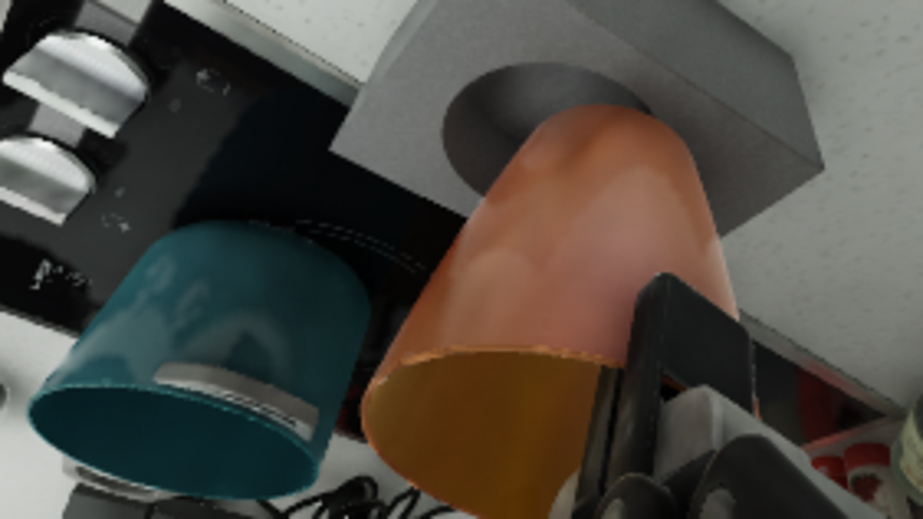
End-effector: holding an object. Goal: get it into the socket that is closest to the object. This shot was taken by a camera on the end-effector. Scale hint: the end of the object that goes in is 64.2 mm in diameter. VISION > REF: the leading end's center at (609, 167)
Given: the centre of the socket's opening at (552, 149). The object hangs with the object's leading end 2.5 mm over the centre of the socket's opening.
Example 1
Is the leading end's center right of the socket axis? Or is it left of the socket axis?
Right
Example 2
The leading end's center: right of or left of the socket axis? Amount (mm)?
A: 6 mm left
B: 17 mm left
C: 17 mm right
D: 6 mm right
C
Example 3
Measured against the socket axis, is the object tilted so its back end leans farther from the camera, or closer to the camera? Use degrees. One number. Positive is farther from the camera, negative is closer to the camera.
-1.7
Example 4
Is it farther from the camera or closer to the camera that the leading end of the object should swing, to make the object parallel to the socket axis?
Closer
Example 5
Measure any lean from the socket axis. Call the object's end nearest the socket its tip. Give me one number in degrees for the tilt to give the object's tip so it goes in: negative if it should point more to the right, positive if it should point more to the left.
+4.5°
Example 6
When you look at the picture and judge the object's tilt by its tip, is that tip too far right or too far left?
The tip is too far right.
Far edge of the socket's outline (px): (547, 219)
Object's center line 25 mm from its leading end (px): (597, 237)
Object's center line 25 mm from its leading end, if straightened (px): (604, 239)
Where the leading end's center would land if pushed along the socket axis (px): (609, 161)
